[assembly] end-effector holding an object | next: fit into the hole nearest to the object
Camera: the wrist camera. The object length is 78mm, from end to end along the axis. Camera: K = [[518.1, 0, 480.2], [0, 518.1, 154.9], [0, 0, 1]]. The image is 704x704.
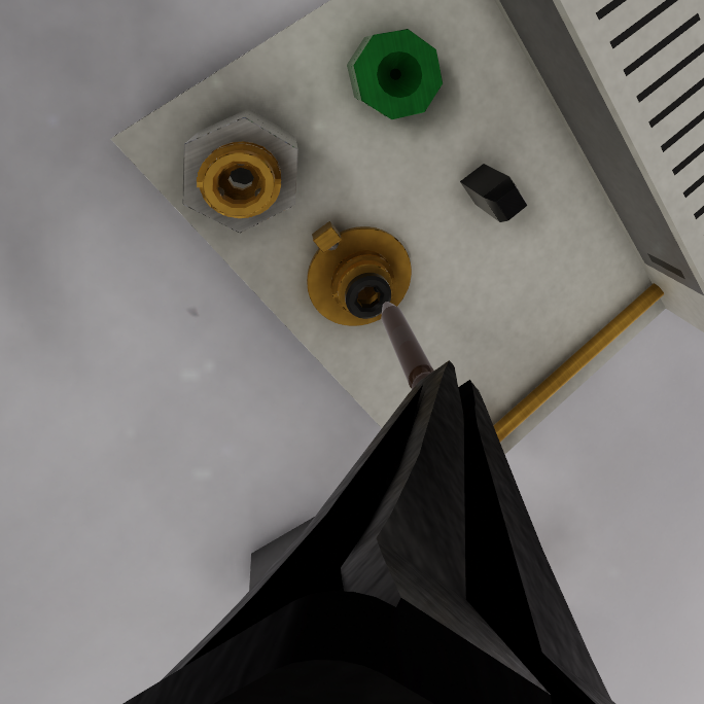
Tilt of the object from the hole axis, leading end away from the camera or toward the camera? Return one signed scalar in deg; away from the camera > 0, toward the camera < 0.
5
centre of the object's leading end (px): (386, 305)
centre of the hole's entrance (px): (369, 298)
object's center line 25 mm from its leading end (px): (399, 331)
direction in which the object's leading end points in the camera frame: [-0.34, -0.08, 0.94]
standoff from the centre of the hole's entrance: 9.2 mm
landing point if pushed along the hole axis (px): (382, 295)
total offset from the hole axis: 5.2 mm
